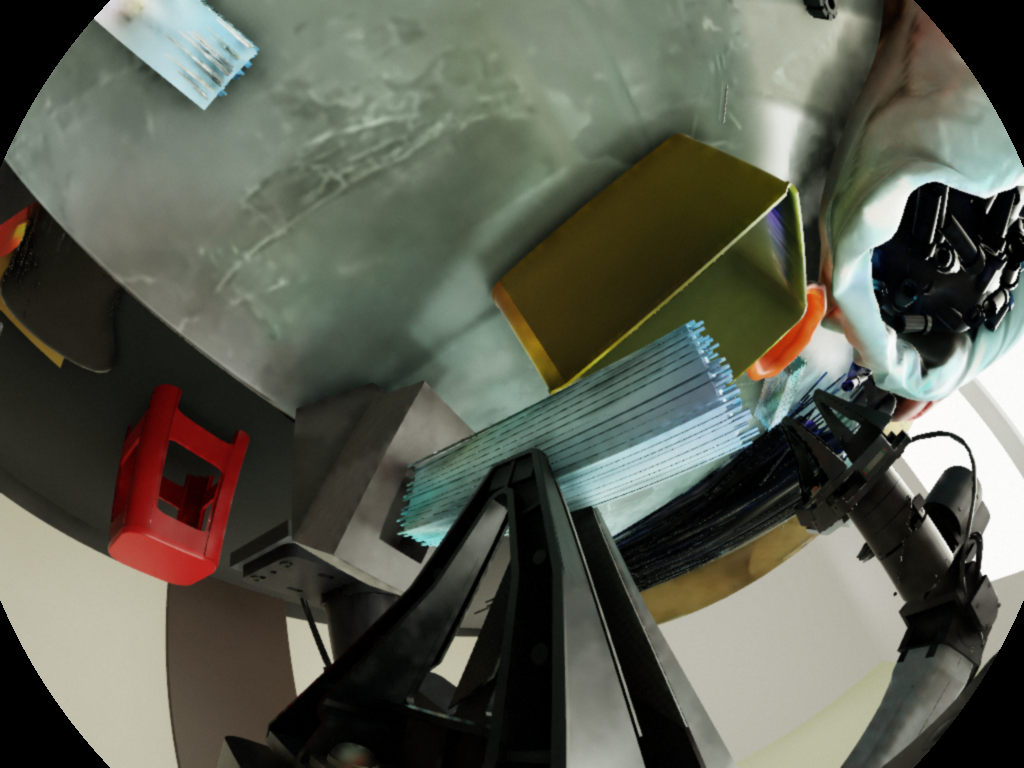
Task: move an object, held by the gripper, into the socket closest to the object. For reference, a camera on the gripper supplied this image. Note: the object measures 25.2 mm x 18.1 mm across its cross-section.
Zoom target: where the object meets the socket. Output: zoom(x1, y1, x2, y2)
zoom(240, 280, 690, 730)
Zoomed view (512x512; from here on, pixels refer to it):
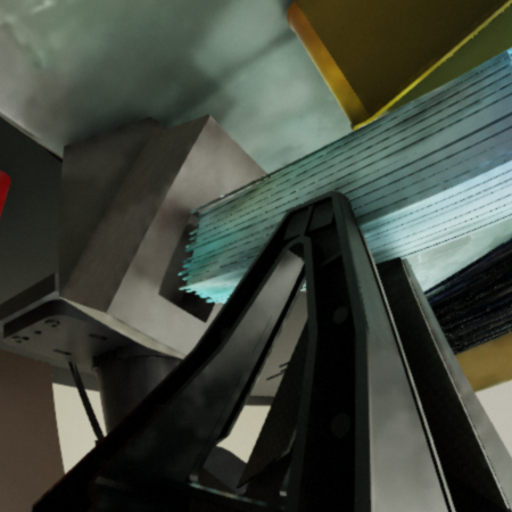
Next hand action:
Swing the object's rear end 14° toward the bottom of the picture, pivoting on its leading end. Roll it 5° clockwise, as seen from its rear end. Move the object 2.0 mm toward the bottom of the picture. Then guide it straight in.
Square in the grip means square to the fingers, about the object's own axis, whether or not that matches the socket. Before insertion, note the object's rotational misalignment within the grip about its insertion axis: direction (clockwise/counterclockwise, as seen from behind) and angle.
Counterclockwise, 5°
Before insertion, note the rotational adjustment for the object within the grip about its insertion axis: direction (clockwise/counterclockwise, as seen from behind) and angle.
Clockwise, 5°
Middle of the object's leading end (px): [206, 260]
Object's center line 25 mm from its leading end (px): [266, 237]
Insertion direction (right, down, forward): [-0.79, 0.21, 0.58]
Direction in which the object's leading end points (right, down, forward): [-0.75, 0.44, 0.49]
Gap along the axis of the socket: 4.1 mm
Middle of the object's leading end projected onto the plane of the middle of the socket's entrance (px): [197, 260]
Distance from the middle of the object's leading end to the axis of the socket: 2.1 mm
